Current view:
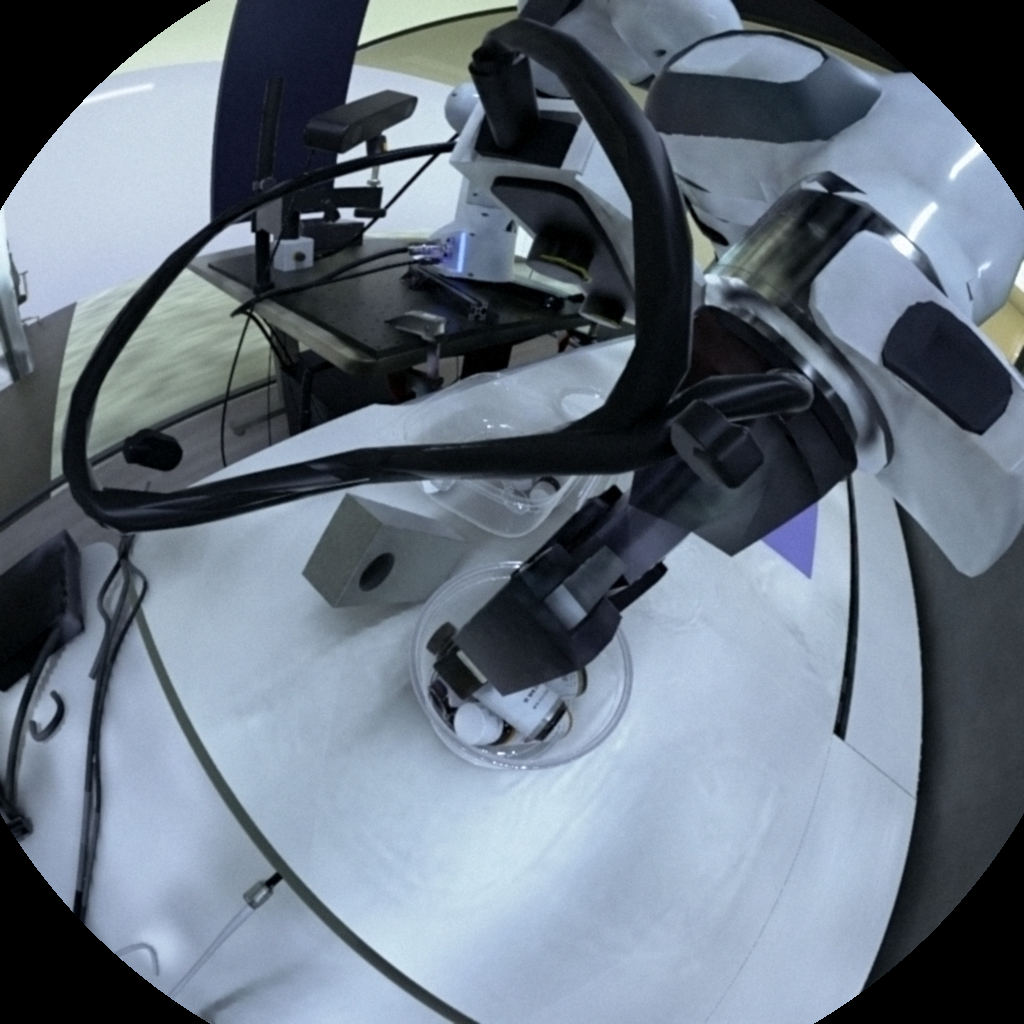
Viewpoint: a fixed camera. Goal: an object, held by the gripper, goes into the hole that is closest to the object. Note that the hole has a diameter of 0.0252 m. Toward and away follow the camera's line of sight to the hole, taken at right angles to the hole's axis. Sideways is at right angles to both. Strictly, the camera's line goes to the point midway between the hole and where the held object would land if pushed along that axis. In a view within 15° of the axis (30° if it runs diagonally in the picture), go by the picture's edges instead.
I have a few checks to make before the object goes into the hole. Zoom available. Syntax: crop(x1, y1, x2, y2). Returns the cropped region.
crop(320, 470, 600, 750)
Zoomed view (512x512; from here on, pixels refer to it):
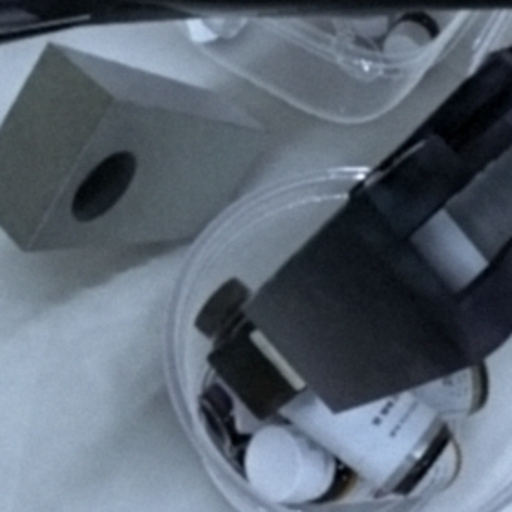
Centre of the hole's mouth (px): (104, 187)
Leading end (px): (216, 303)
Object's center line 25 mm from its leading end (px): (289, 361)
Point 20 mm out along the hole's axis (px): (154, 230)
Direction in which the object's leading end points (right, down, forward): [-0.79, -0.53, 0.30]
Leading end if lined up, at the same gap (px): (221, 288)
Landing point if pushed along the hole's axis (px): (102, 203)
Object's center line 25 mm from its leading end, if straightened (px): (289, 361)

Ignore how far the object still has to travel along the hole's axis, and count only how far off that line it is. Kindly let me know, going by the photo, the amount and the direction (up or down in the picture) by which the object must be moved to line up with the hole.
Up, 3.9 mm

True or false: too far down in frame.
True

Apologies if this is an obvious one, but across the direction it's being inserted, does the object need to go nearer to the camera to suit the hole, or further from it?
nearer

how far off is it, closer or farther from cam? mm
farther, 5.9 mm
